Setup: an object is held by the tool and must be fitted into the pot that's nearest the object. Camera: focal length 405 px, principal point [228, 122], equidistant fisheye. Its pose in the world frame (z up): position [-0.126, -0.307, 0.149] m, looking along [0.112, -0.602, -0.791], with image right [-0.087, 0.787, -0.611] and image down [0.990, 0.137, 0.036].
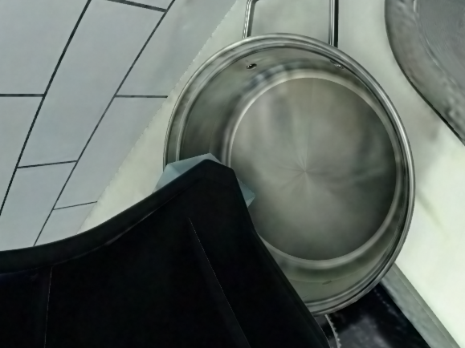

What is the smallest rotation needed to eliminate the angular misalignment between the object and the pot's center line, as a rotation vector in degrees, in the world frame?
[4, -3, 0]
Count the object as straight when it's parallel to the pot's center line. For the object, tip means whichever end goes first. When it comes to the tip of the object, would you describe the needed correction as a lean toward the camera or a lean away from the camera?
Toward
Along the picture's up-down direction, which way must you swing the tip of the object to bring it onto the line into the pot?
Downward
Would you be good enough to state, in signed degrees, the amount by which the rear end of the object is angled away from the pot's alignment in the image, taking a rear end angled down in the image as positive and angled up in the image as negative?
+4.8°
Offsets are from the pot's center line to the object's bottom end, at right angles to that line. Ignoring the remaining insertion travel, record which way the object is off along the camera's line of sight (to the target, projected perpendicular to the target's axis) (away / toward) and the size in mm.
Away, 20.4 mm
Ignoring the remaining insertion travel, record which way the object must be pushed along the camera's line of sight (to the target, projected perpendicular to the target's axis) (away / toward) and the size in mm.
Toward, 20.4 mm
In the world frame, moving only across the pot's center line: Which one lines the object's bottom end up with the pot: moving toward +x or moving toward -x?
-x
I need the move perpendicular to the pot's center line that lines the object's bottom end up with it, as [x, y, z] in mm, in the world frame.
[-9.4, 18.1, 0.0]
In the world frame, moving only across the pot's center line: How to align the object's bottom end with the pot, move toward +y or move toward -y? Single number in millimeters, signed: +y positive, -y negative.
18.1
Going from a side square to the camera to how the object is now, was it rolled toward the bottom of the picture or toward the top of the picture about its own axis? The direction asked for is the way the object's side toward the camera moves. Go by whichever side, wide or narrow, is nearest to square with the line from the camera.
up
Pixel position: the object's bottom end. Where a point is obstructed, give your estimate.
[217, 197]
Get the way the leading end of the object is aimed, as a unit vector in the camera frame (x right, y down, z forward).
[0.56, -0.10, 0.82]
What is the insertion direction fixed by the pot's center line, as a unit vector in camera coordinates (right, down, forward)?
[0.61, -0.04, 0.79]
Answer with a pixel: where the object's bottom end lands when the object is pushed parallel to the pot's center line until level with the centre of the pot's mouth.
[221, 195]
